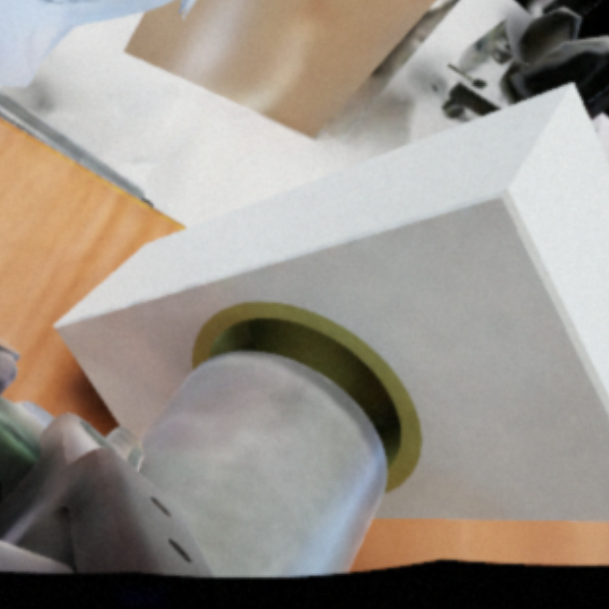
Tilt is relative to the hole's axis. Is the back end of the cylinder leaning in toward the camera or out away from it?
toward

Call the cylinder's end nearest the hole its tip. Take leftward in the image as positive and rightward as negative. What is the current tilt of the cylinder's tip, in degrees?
2.1°

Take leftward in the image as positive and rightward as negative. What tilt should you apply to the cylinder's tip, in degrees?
-2.1°

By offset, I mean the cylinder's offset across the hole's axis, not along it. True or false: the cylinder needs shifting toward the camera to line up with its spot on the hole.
False

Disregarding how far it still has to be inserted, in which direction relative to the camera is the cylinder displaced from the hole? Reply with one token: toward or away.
toward

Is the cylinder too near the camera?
Yes

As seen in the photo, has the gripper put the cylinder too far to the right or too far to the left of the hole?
It has put it too far to the right.

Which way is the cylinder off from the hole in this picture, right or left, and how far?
Right, 1.0 mm

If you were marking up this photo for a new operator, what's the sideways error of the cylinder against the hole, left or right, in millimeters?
Right, 1.0 mm
